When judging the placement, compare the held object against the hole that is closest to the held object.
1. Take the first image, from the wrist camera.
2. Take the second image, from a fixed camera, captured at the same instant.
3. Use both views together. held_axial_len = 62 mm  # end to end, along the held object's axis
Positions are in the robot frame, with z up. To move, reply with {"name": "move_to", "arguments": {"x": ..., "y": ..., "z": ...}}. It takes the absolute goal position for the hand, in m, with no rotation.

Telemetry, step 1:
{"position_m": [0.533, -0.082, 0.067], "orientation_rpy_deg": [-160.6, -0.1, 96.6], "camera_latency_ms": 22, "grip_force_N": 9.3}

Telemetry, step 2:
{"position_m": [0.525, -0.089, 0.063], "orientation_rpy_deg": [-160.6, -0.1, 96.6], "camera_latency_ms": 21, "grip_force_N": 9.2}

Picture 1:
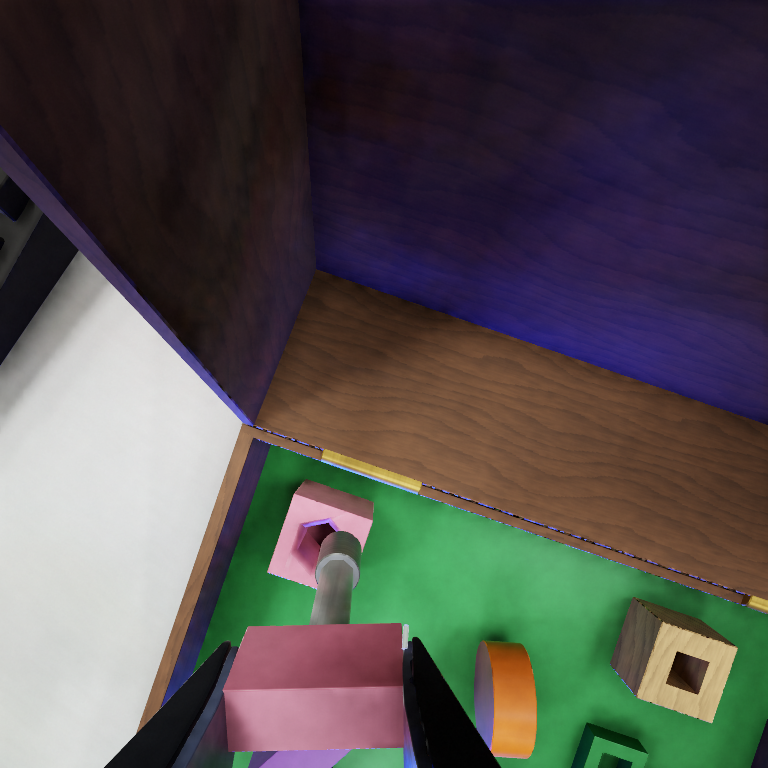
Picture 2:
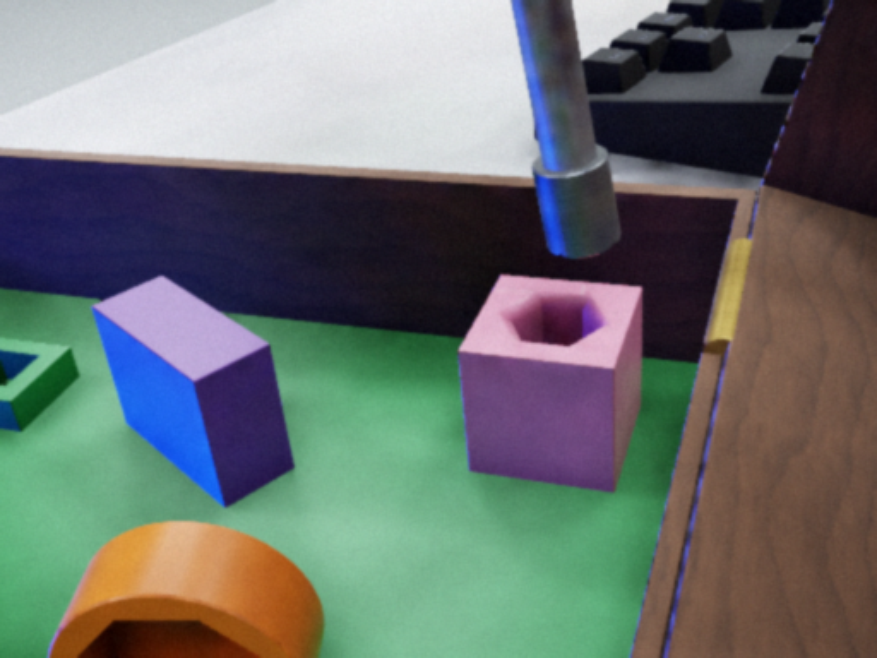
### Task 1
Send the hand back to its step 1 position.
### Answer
{"name": "move_to", "arguments": {"x": 0.533, "y": -0.082, "z": 0.067}}
